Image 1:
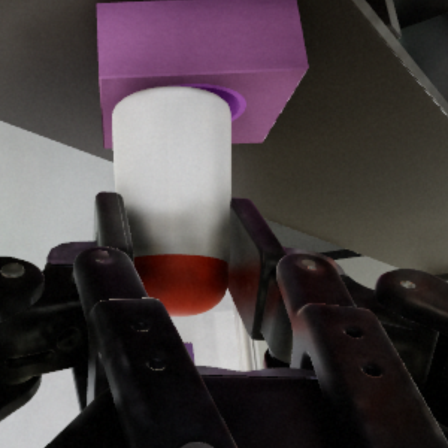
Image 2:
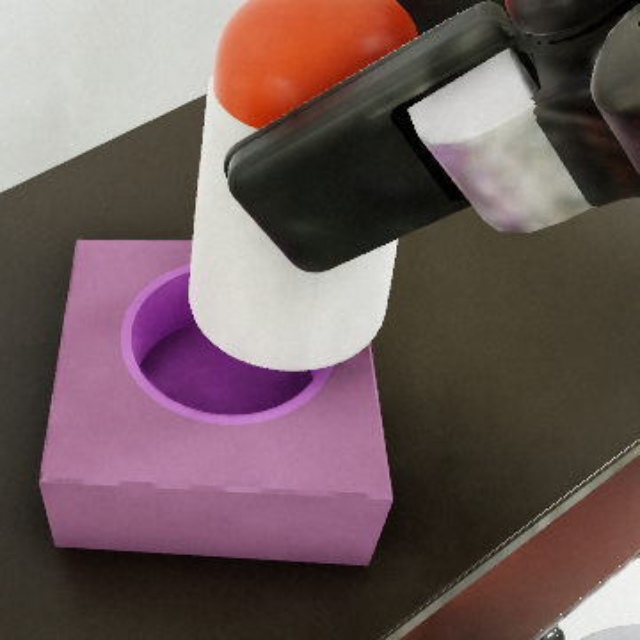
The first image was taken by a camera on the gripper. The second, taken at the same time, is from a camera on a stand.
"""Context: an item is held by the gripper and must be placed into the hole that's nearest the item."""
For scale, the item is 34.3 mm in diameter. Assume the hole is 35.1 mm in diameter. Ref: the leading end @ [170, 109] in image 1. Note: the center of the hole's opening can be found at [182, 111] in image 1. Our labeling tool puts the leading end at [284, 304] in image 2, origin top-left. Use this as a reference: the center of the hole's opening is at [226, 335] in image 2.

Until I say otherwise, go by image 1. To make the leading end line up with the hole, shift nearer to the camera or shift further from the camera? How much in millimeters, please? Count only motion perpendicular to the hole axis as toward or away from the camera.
further, 10.7 mm

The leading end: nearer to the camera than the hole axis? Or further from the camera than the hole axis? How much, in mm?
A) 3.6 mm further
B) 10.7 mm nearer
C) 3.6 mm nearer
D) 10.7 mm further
B

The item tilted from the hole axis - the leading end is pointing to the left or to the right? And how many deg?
right, 3°

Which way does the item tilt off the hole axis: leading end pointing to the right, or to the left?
right

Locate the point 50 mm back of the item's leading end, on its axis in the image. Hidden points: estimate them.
[174, 281]

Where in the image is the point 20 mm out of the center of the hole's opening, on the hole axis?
[187, 172]

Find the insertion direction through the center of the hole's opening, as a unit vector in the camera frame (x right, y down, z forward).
[-0.02, -0.93, 0.37]

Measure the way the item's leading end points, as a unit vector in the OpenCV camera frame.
[0.03, -0.93, 0.37]

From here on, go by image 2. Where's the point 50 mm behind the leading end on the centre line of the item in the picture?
[315, 53]

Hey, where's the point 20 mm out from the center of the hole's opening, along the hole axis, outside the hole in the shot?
[231, 258]

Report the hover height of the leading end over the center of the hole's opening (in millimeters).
3.5 mm

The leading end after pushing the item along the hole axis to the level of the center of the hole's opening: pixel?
[282, 317]

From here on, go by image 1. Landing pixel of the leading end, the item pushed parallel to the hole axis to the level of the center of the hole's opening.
[169, 98]
